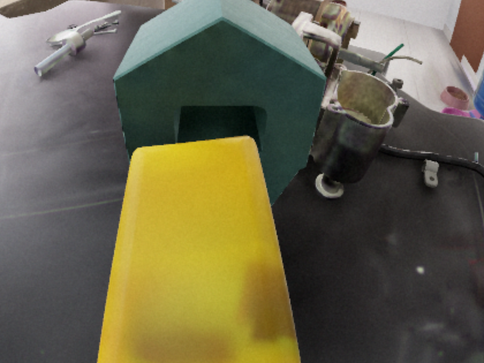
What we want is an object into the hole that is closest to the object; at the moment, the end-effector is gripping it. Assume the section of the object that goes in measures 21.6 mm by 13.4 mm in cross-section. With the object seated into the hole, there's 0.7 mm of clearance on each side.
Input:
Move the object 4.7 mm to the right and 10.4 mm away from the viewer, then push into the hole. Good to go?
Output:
No. Twist the object 6° clockwise, as seen from its back end. Then make that move, and slide it straight in.
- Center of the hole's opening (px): (220, 130)
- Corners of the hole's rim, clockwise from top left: (172, 105), (268, 105), (262, 151), (176, 152)
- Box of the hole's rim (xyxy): [172, 105, 268, 152]
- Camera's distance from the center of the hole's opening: 8.0 cm
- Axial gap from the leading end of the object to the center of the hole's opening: 22.6 mm
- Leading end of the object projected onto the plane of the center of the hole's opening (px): (200, 94)
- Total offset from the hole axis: 11.4 mm
